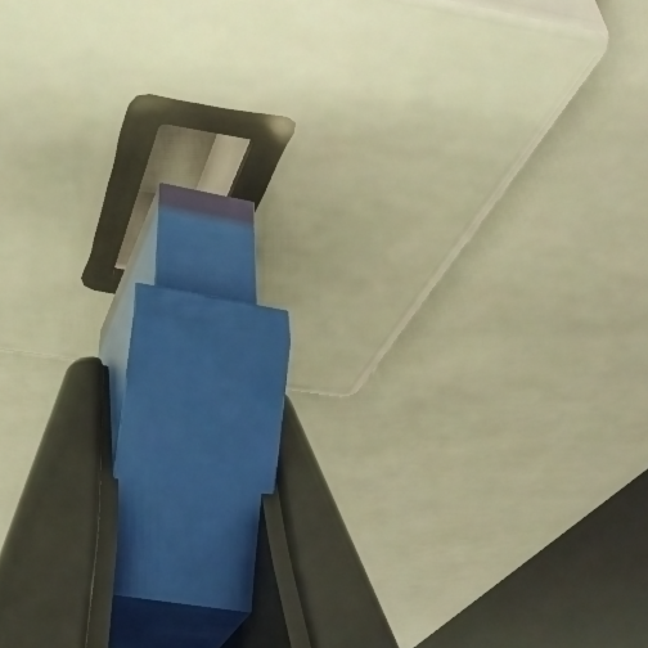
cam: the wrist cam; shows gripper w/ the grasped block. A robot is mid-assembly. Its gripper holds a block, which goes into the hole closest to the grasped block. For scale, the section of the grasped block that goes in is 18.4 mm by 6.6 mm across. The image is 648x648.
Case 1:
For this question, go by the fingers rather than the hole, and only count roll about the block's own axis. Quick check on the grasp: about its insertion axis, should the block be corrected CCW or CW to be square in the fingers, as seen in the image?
CCW

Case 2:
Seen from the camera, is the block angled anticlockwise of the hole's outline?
No

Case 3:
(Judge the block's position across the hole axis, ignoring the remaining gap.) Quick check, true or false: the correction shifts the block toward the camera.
False

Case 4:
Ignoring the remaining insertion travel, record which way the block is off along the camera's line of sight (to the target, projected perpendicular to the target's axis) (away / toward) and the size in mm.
Toward, 4 mm
